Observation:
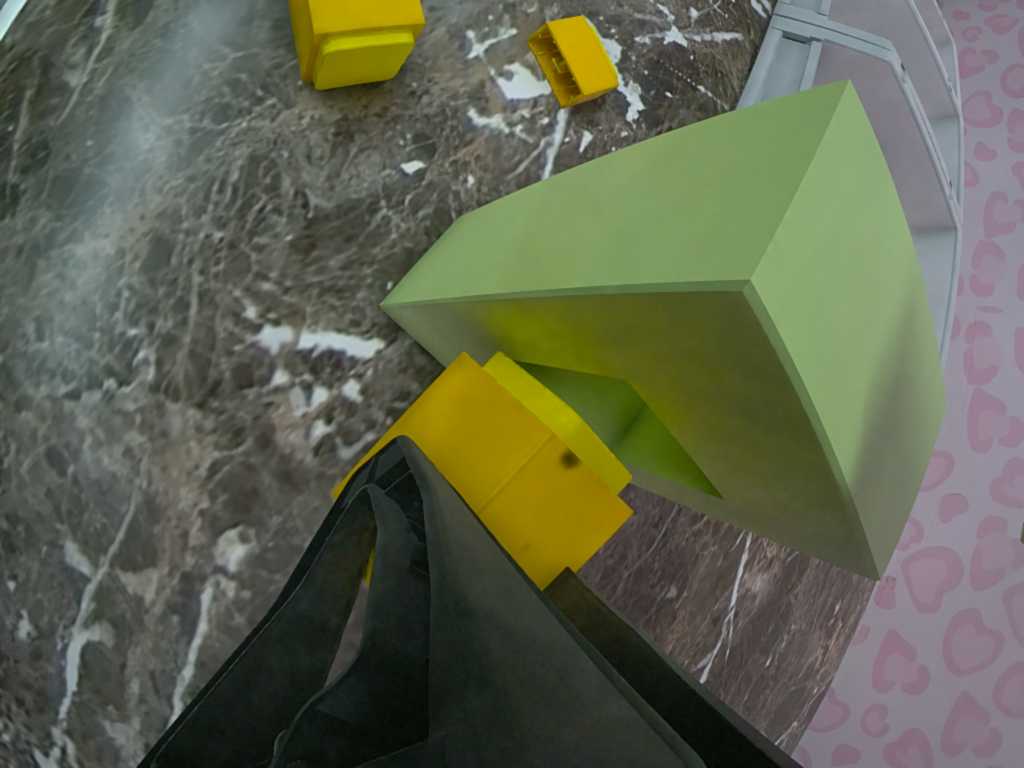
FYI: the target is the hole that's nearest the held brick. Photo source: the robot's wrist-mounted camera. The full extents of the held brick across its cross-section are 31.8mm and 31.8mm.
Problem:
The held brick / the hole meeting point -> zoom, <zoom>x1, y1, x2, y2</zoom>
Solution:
<zoom>370, 170, 860, 660</zoom>
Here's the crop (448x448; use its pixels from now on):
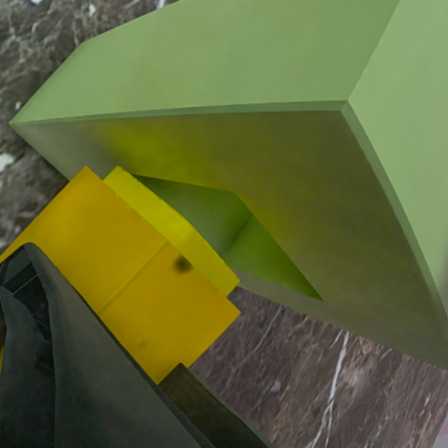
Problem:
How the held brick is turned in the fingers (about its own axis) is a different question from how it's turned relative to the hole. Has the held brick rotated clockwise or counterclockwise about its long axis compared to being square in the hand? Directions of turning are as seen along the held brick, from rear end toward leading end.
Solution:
clockwise
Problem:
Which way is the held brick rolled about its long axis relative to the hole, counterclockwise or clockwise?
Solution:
clockwise
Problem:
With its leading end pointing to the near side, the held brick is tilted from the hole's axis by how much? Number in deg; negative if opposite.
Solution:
+9
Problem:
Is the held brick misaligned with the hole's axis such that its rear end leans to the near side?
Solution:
no
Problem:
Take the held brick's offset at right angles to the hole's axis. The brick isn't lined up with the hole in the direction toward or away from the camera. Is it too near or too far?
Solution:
Too near
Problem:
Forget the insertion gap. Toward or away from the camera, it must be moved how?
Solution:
Away from the camera
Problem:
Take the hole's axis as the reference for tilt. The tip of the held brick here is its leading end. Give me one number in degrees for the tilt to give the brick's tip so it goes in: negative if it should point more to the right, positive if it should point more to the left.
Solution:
+8°
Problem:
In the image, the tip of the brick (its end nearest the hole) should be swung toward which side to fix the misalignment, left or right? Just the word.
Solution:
left
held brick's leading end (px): (179, 223)
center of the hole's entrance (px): (224, 235)
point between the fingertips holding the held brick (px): (74, 311)
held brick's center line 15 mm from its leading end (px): (128, 276)
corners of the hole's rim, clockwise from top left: (128, 173), (234, 191), (325, 302), (218, 262)
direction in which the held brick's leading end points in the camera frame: [0.69, -0.72, 0.04]
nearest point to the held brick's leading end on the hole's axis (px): (213, 252)
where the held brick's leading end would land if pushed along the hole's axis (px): (191, 206)
